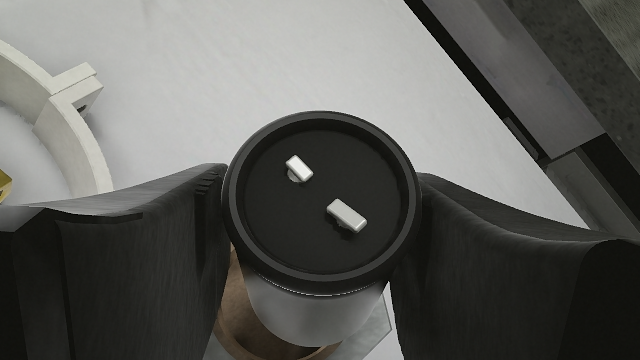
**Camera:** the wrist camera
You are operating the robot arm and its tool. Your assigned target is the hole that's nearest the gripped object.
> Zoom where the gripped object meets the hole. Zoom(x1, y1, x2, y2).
zoom(150, 50, 460, 360)
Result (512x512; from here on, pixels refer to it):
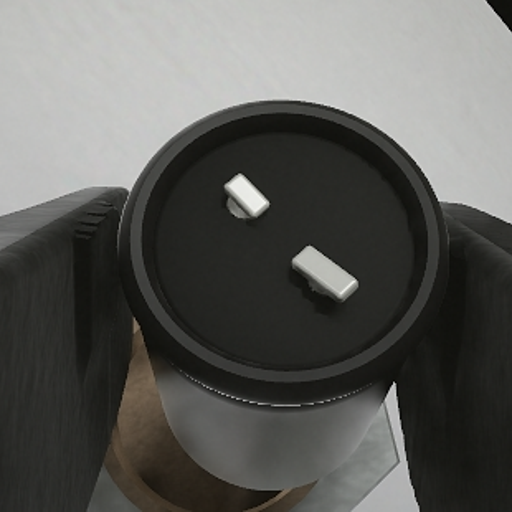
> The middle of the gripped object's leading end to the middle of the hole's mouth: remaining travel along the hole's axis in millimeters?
Unclear when looking along the axis: probably 0 to 12 mm. A look from the side would settle it.
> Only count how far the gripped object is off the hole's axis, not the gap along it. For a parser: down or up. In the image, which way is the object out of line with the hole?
up
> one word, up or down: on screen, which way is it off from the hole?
up
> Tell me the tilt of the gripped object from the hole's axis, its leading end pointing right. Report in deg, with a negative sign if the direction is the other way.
-0.1
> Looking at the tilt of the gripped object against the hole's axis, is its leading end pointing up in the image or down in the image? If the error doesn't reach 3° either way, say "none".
down
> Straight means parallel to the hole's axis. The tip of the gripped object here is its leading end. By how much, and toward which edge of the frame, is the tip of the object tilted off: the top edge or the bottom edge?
11.8° toward the bottom edge
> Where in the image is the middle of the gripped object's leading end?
(269, 382)
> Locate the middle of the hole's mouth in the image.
(217, 403)
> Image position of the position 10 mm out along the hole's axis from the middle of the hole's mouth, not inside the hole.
(215, 398)
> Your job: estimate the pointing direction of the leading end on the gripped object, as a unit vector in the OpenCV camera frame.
[-0.04, 0.46, 0.89]
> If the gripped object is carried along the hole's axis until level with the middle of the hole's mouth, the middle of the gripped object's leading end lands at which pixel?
(267, 388)
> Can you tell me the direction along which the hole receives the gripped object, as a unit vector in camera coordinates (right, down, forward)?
[-0.04, 0.27, 0.96]
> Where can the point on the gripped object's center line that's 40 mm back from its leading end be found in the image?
(283, 253)
